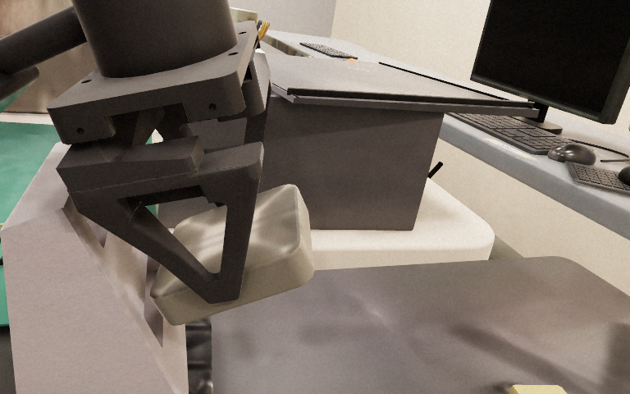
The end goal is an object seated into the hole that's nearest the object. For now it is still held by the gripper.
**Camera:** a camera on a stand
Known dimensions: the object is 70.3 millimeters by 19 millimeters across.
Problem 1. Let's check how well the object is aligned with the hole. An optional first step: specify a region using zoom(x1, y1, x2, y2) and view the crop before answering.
zoom(80, 84, 390, 394)
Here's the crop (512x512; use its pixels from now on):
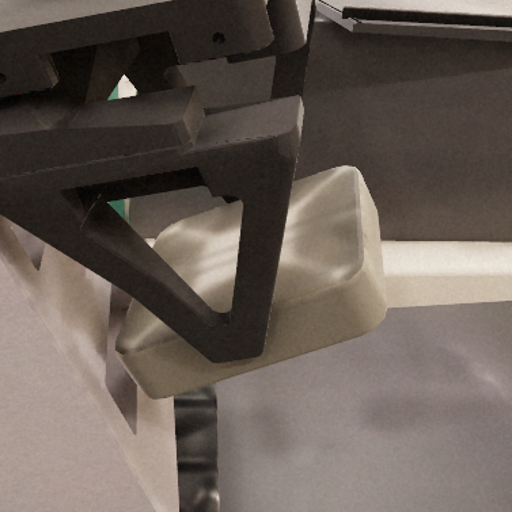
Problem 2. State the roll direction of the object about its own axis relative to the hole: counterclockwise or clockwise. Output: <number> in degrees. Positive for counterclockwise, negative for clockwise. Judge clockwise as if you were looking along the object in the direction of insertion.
0.0
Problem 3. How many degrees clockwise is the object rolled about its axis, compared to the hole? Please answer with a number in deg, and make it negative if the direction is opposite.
0.0
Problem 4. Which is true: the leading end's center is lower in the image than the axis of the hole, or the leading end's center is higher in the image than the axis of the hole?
higher
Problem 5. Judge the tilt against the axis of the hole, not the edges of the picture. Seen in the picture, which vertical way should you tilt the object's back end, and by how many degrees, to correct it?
Up, 2.8°
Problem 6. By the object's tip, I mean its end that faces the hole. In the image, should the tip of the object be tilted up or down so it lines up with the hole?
down
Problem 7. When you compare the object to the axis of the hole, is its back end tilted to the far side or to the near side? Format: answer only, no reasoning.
near side
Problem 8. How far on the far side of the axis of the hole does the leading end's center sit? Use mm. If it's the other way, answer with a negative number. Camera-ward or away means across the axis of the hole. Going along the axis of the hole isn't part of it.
-3
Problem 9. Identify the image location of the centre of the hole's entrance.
(123, 338)
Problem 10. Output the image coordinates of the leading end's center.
(149, 308)
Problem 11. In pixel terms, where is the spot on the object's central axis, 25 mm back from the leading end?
(221, 284)
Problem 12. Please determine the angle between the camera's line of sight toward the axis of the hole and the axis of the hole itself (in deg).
76.2°
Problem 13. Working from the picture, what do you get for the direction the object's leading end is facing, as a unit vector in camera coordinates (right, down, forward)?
[-0.94, 0.32, 0.14]
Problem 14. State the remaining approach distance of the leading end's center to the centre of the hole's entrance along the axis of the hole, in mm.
12 mm
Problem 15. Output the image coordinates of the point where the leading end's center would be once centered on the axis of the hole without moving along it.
(158, 324)
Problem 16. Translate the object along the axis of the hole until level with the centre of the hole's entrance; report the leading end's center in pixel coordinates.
(114, 321)
